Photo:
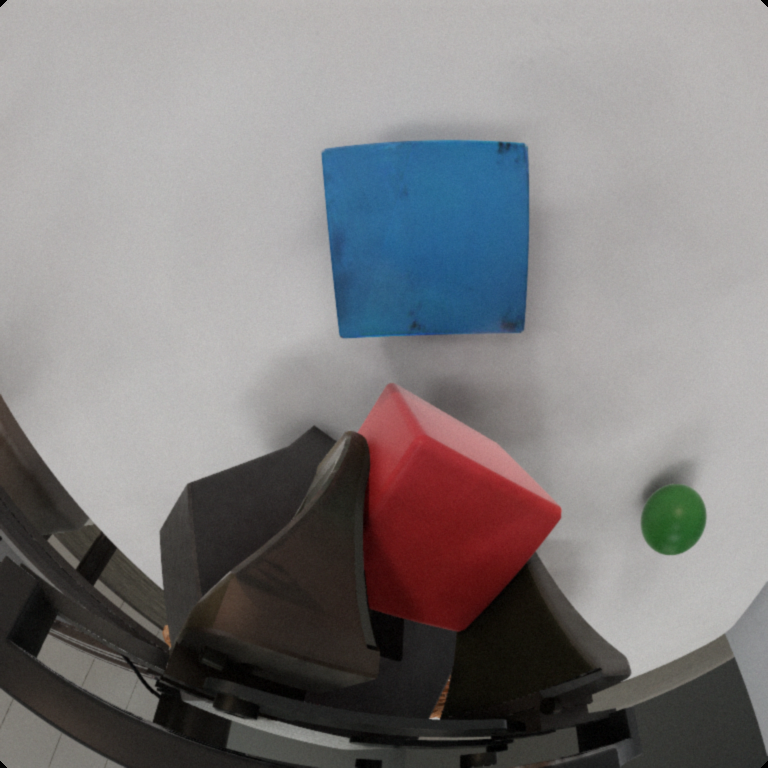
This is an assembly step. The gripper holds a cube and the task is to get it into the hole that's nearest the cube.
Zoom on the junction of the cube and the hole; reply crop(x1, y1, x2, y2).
crop(210, 320, 640, 750)
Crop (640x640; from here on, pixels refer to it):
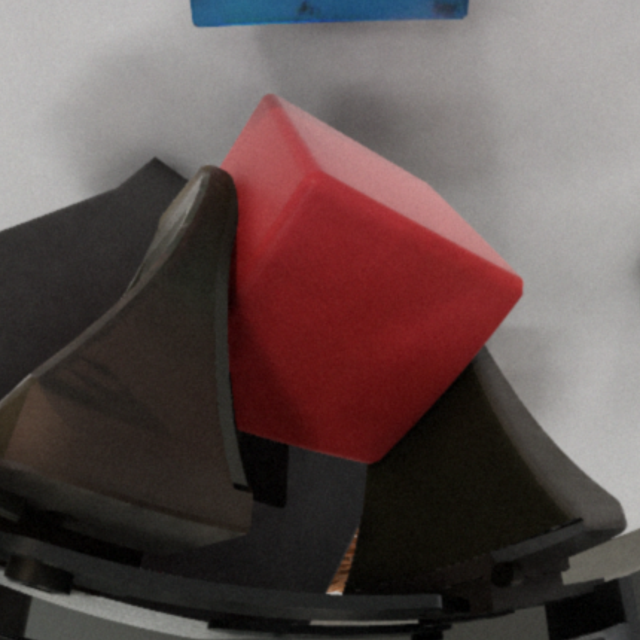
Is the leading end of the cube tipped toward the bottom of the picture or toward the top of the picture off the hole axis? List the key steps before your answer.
Leading end at (258, 362)
30 mm back along its center line: (336, 260)
If it were straight, that would be at (359, 298)
The difference has a component of 44.9 px toward the top of the picture
At about 5.0 px/mm, that's 44.9 / 5.0 = 9.0 mm
Its tail end leans asin(9.0 / 30) = 17° that way, so its leading end points toward the bottom of the picture
Final answer: down
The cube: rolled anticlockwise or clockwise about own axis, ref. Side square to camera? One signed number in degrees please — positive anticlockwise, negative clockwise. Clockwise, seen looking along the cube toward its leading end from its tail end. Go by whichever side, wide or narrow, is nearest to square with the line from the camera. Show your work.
Across its leading end, its midline runs from (156, 321) to (345, 392)
Square to the camera, that would run from (172, 294) to (347, 425)
So it's rolled about 30° anticlockwise
Final answer: +30
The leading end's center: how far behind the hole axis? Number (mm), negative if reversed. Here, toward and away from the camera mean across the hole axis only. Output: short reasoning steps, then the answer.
Leading end at (258, 362), hole at (211, 386)
Gap along the axis ≈ 19.3 mm
Pushed straight in, it lands at (206, 391)
Its miss has a component of 6.9 px toward the viewer
Scale that way ≈ 2.96 px/mm
Offset = 6.9 / 2.96 = 2.3 mm
Final answer: -2.3
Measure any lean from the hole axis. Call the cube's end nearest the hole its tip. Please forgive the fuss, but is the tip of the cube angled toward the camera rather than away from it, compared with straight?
Yes
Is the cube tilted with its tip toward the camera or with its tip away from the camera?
It's tilted 8° with its tip toward the camera.
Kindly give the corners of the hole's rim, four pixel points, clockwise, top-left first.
(145, 262), (292, 347), (286, 510), (93, 437)
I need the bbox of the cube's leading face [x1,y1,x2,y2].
[152, 260, 374, 469]
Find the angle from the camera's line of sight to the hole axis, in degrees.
44 degrees
